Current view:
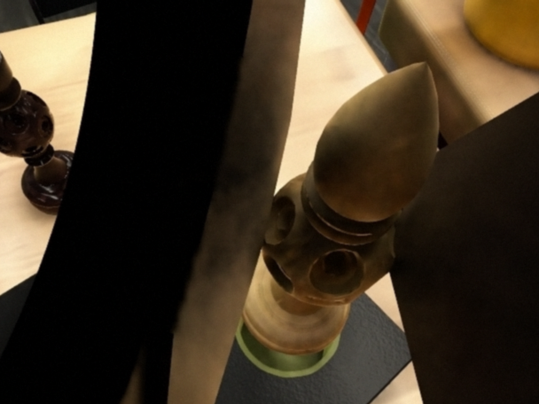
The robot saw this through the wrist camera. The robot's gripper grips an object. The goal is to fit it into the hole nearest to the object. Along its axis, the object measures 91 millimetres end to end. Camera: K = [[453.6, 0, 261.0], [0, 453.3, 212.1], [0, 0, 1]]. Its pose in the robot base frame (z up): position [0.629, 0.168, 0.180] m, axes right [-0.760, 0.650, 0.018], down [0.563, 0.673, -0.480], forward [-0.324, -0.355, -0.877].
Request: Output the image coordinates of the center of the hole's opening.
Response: (287, 320)
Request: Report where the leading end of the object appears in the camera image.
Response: (292, 300)
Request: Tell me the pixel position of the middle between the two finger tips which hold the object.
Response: (328, 185)
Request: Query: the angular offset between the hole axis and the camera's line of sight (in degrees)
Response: 15.8 deg
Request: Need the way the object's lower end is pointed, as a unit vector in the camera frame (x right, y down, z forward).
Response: [-0.08, 0.43, 0.90]
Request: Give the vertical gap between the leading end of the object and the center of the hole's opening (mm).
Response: 26.8 mm
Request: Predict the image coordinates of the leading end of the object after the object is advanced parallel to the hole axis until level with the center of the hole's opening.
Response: (286, 325)
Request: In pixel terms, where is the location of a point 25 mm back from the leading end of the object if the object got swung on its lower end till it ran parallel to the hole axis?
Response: (300, 266)
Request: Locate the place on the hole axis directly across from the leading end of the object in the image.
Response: (293, 294)
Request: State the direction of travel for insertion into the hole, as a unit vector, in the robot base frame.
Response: [0.00, 0.00, -1.00]
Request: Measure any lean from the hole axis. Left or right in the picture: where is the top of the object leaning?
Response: Right
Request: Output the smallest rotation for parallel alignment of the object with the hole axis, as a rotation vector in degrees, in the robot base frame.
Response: [5, 1, 0]
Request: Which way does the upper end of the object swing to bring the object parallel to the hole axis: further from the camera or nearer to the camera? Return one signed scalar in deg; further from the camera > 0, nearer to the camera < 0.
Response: 2.0
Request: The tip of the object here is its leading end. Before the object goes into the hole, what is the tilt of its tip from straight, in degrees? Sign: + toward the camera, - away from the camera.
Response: -2.0°
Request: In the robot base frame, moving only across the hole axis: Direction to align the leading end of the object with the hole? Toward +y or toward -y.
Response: -y
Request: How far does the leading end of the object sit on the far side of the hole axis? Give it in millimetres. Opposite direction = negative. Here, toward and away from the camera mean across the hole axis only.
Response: -1.6
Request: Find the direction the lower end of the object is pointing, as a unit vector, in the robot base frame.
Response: [0.01, -0.08, -1.00]
